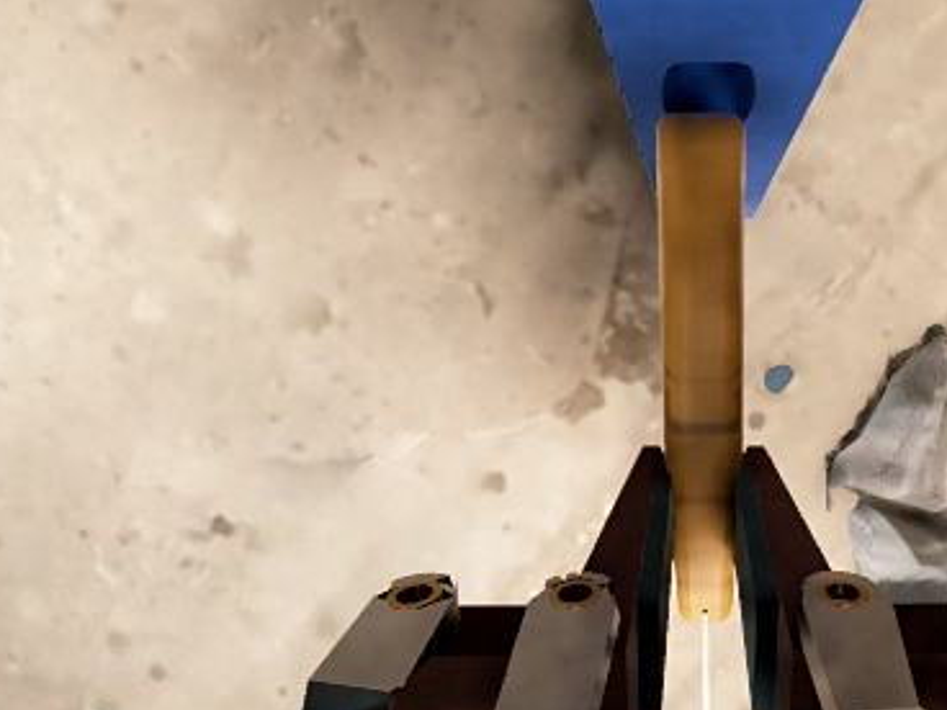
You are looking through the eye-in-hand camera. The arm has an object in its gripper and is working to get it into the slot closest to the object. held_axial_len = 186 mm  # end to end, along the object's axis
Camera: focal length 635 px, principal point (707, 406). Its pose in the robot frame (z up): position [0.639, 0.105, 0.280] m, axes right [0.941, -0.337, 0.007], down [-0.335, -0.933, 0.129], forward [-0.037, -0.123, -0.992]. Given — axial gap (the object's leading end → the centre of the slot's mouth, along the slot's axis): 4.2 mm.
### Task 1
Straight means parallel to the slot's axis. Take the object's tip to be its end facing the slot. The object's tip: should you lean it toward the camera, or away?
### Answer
away

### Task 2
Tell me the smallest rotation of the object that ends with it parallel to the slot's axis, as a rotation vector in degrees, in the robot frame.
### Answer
[-6, 2, 0]

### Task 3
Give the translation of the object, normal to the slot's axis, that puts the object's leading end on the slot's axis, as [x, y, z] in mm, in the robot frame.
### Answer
[1.5, -0.5, -3.5]

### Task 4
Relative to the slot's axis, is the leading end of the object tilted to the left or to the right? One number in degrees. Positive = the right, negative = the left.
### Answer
0

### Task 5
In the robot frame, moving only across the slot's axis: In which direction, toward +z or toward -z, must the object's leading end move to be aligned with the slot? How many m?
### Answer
-z, 0.004 m

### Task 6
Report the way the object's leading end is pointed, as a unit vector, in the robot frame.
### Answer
[0.33, 0.94, 0.11]

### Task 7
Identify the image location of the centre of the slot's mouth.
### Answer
(708, 101)

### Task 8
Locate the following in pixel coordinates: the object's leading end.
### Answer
(700, 118)

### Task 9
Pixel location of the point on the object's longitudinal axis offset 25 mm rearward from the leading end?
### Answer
(701, 252)

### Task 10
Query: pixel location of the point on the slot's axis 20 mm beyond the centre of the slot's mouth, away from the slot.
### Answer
(709, 206)

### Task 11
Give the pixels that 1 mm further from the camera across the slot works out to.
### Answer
1.8

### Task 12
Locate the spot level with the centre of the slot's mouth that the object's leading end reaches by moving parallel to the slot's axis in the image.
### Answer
(700, 95)
